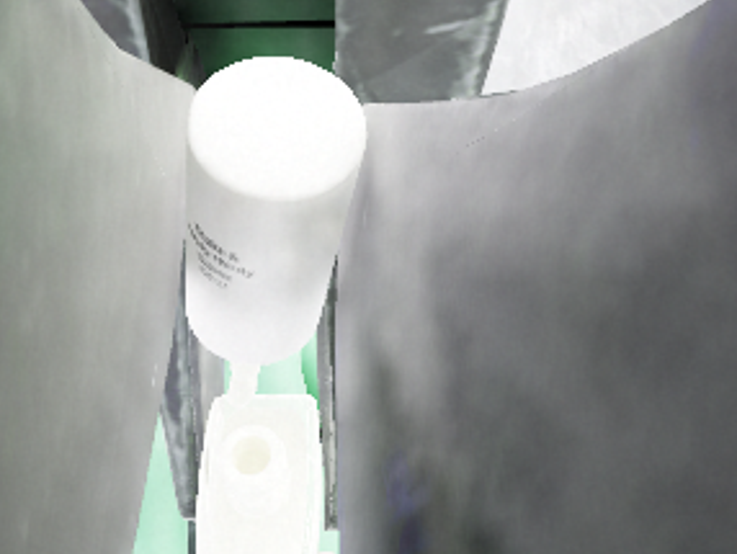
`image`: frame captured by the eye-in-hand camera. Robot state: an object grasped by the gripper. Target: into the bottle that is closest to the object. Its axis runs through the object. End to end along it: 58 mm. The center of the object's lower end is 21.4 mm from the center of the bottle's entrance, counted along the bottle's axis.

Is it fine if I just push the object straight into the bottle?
No. Swing the object's top 7° to the left, pivoting on its leading end. Then slide it straight in.
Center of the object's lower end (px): [240, 401]
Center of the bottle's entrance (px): [250, 454]
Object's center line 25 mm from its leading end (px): [252, 314]
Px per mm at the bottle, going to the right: 6.1
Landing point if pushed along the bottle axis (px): [251, 456]
